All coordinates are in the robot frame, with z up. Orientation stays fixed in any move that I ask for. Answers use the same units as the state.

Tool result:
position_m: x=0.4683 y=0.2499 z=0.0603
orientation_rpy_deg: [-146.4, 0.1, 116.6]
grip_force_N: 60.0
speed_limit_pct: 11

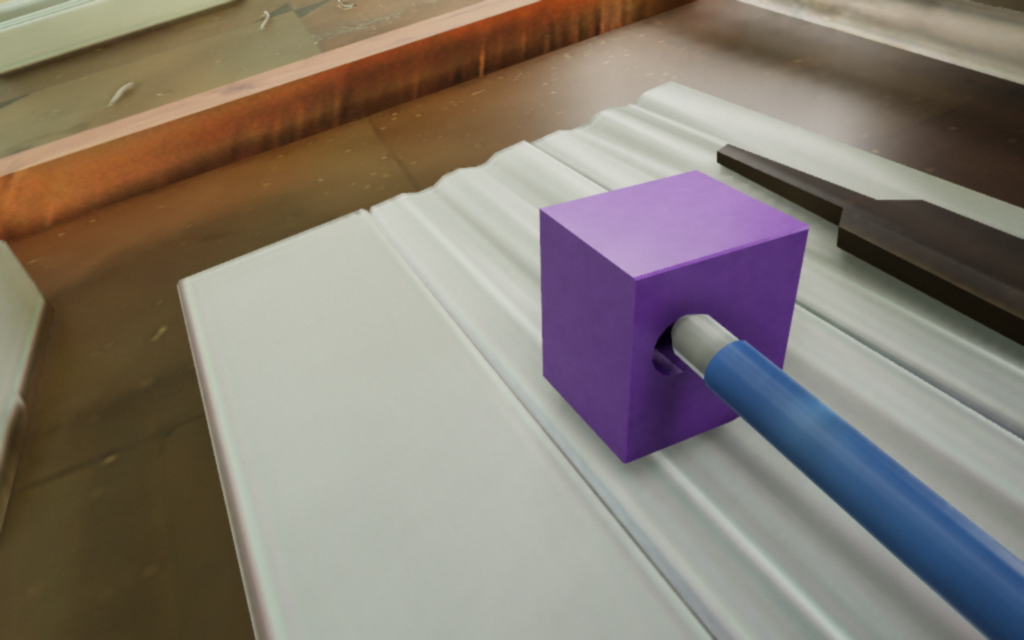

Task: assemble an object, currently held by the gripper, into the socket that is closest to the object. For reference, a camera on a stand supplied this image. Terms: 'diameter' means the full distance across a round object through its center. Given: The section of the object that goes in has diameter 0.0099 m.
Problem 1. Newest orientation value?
[-146.4, 0.1, 116.6]
